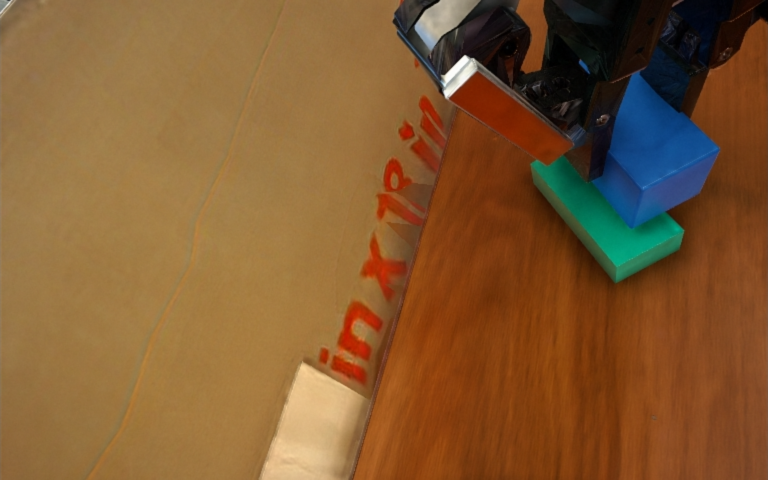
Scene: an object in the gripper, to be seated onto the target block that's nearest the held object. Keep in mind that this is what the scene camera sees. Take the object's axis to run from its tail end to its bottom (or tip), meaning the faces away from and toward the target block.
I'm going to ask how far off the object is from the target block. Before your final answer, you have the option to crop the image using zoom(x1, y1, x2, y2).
zoom(458, 0, 768, 310)
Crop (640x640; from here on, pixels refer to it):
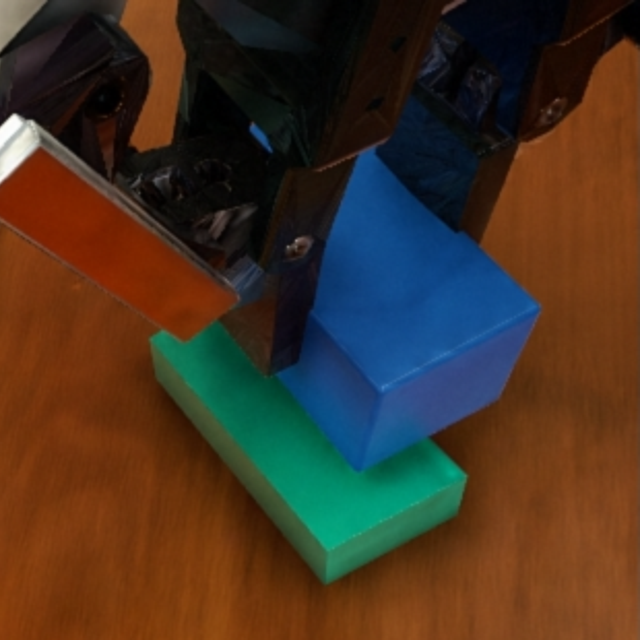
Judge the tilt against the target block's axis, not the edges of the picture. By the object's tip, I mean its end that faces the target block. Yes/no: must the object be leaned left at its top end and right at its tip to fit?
yes
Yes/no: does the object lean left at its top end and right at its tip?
no
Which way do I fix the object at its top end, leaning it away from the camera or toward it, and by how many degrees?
Away from the camera, 4°
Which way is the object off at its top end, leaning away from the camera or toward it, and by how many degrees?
Toward the camera, 4°
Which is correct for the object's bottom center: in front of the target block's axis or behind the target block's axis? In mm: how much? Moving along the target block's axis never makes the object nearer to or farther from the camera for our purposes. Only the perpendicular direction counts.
14.4 mm behind
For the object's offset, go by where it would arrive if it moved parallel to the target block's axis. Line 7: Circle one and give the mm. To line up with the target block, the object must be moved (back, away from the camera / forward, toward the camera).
Forward, toward the camera, 14.4 mm
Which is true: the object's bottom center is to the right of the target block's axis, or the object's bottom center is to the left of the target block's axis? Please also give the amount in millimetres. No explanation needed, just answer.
5.5 mm right
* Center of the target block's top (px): [294, 400]
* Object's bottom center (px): [328, 324]
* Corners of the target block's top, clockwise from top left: [147, 337], [266, 271], [469, 476], [327, 552]
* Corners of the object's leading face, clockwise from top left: [179, 258], [304, 192], [500, 400], [355, 476]
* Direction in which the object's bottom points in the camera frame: [0.27, 0.42, 0.86]
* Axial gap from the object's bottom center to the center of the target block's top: 5.2 mm
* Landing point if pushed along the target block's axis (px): [327, 340]
